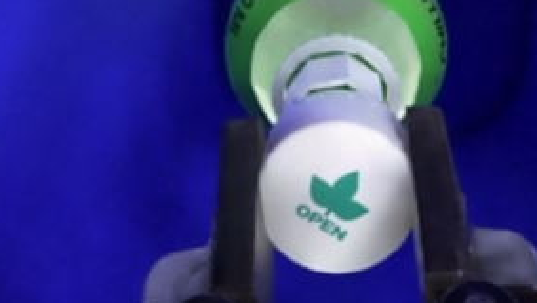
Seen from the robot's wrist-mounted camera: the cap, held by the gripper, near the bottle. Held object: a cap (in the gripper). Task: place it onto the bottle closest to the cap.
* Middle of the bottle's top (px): [335, 127]
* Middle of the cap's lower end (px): [337, 159]
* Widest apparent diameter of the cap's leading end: 146 px
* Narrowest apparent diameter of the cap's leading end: 137 px
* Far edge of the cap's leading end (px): [338, 226]
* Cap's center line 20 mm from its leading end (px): [336, 198]
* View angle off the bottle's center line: 24°
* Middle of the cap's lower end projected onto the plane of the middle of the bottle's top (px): [337, 120]
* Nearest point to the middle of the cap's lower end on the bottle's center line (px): [336, 167]
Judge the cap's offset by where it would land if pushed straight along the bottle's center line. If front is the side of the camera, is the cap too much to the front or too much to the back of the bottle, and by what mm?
Too much to the front, 1.9 mm.
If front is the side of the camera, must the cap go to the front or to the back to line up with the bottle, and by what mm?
To the back, 1.9 mm.
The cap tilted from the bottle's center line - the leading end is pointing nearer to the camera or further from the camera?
Further
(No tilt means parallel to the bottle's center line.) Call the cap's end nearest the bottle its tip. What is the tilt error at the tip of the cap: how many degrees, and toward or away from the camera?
6° away from the camera
